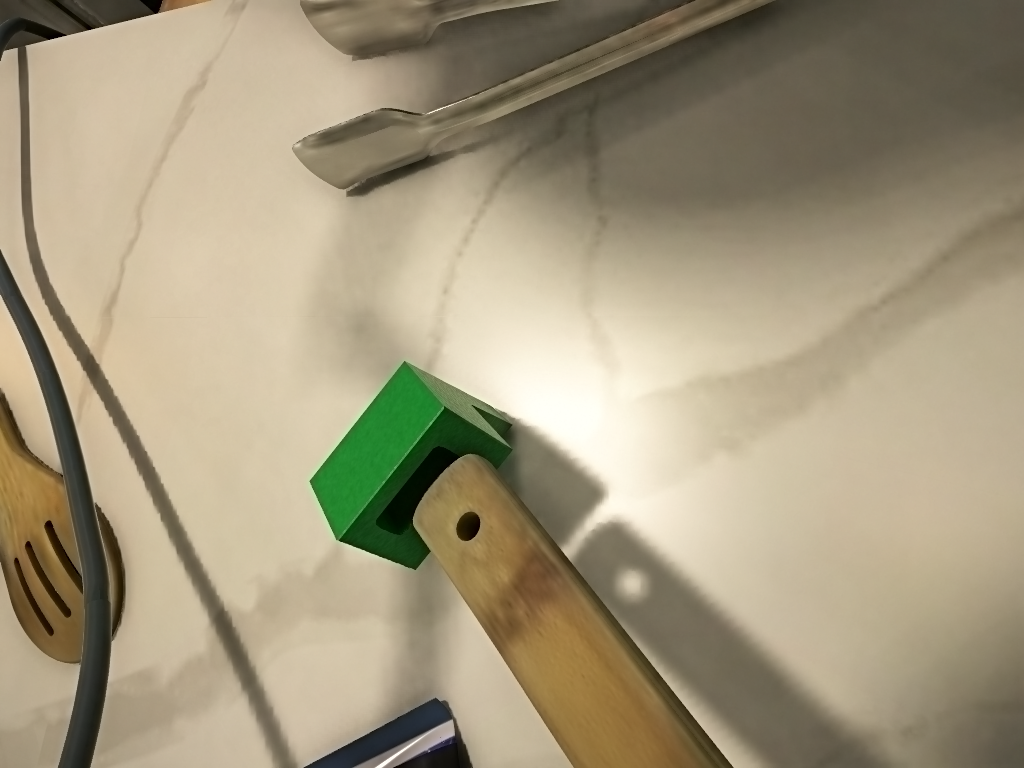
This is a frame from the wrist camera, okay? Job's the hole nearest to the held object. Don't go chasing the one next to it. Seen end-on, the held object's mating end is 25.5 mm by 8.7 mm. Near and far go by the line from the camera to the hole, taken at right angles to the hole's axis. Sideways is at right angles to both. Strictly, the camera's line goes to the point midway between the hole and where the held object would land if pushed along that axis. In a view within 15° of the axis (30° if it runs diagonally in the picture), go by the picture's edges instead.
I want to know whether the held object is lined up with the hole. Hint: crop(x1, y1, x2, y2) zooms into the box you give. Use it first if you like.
crop(240, 320, 670, 750)
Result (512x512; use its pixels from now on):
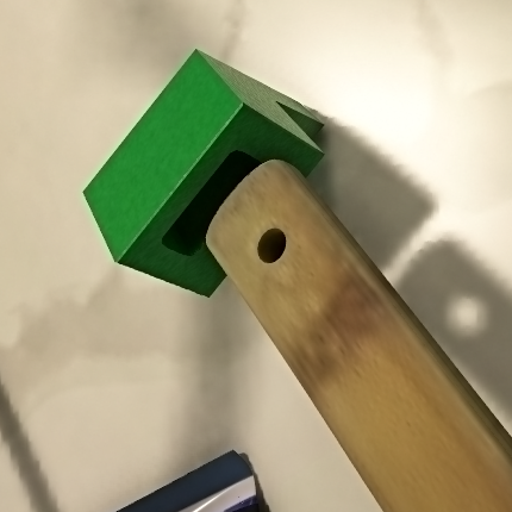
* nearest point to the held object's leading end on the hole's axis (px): (217, 210)
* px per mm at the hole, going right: 4.6
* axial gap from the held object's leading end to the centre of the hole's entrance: 2.6 mm
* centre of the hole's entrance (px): (213, 204)
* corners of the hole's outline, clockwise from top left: (235, 146), (267, 165), (192, 258), (157, 243)
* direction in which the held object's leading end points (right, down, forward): [-0.52, -0.51, 0.69]
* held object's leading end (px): (241, 194)

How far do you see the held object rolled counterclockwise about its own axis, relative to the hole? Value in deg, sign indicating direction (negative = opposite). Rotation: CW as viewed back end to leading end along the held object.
0

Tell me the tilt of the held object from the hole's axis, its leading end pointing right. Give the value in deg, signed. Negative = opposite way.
0

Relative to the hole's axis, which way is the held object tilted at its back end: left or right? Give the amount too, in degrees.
0°
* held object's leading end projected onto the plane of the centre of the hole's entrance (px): (237, 188)

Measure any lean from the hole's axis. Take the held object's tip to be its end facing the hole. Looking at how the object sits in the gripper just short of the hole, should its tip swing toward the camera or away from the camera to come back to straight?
Its tip should swing 6° away from the camera.

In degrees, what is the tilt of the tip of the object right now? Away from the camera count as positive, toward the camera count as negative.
-6°
